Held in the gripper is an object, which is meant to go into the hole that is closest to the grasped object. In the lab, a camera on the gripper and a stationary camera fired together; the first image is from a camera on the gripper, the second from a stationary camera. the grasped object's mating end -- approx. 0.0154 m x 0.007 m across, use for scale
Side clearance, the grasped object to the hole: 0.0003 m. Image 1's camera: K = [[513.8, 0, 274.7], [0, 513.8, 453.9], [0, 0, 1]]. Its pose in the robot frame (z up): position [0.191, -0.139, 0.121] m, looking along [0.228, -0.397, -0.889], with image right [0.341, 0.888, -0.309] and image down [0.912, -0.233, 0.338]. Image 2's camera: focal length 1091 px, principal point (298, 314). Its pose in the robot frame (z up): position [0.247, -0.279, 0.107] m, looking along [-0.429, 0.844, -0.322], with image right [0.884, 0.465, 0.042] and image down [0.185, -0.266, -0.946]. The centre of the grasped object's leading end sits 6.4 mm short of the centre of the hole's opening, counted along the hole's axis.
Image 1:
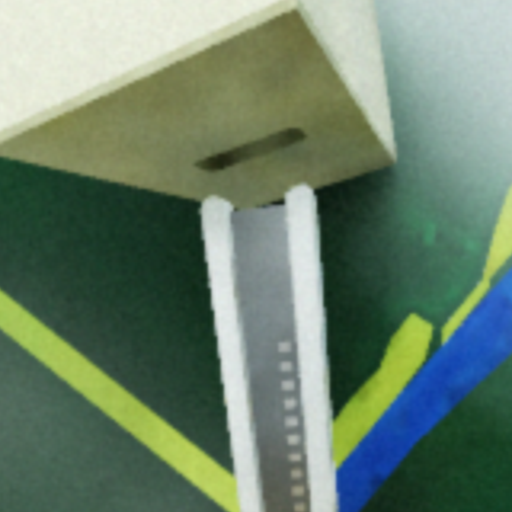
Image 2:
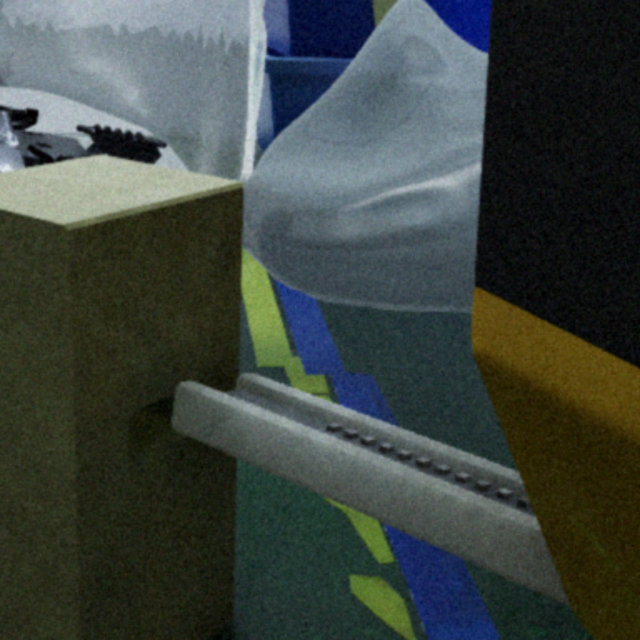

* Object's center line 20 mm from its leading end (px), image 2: (318, 442)
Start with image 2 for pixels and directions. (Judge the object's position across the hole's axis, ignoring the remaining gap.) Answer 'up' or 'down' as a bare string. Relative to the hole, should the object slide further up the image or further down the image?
down
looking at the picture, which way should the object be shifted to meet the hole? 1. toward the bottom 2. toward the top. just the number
1
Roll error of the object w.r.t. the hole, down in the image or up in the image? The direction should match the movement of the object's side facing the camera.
Up
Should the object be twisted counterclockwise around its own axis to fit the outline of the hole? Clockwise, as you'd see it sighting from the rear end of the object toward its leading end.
Yes
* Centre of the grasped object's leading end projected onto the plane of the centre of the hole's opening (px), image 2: (174, 386)
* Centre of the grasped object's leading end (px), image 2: (209, 398)
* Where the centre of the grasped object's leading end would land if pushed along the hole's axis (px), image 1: (246, 141)
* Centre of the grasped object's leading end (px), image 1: (257, 193)
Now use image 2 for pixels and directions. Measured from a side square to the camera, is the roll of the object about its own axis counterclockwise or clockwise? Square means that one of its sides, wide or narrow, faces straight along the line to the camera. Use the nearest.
Counterclockwise
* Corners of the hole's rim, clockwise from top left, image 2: (128, 413), (205, 379), (204, 427), (128, 465)
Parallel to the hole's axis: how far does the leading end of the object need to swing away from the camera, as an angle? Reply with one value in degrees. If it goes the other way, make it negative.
-7
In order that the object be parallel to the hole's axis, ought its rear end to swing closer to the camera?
No
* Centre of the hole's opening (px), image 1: (250, 151)
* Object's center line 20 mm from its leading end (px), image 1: (272, 342)
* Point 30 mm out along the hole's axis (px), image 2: (345, 484)
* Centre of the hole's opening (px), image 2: (168, 420)
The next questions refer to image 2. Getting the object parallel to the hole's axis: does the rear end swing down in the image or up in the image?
Up
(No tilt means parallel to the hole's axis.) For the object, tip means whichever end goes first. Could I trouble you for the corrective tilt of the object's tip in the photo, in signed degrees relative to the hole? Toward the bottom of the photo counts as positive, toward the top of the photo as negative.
+3°
